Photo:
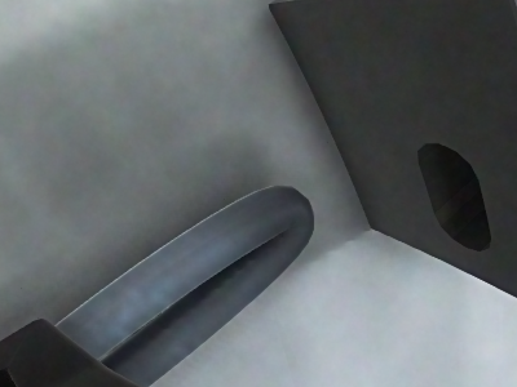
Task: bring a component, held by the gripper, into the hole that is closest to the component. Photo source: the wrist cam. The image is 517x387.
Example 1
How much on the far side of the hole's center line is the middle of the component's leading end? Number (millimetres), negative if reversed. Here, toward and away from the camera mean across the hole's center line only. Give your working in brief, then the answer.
Leading end at [306, 202], hole at [455, 198]
Gap along the axis ≈ 21.6 mm
Pushed straight in, it lands at [381, 143]
Its miss has a component of 21.9 px away from the camera
Scale that way ≈ 2.64 px/mm
Offset = 21.9 / 2.64 = 8.3 mm
Answer: 8.3

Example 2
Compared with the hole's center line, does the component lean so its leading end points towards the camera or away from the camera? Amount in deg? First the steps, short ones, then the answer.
If it were straight, the component would be seen about 69° from end-on
It's seen about 65° from end-on
Its tail end leans 69 - 65 = 4° towards the camera, so its leading end points away from the camera
Answer: Away, 4°
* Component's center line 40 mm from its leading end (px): [137, 330]
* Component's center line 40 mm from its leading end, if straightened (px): [139, 332]
